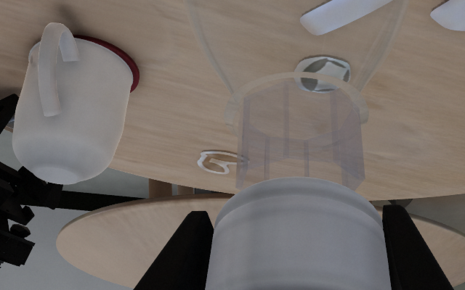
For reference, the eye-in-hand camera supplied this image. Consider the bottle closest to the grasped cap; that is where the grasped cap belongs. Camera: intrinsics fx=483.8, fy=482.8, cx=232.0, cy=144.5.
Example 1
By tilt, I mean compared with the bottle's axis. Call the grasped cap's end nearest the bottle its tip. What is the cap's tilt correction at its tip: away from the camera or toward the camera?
The tip needs 16° toward the camera.

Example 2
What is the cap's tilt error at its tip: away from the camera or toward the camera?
The tip is off by 16° away from the camera.

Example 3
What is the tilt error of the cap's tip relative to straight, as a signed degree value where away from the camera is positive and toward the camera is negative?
+16°

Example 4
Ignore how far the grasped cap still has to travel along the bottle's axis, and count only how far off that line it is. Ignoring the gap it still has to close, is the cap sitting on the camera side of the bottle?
Yes

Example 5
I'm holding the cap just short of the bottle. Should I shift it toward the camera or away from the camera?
I should shift it away from the camera.

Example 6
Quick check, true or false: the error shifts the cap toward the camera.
True
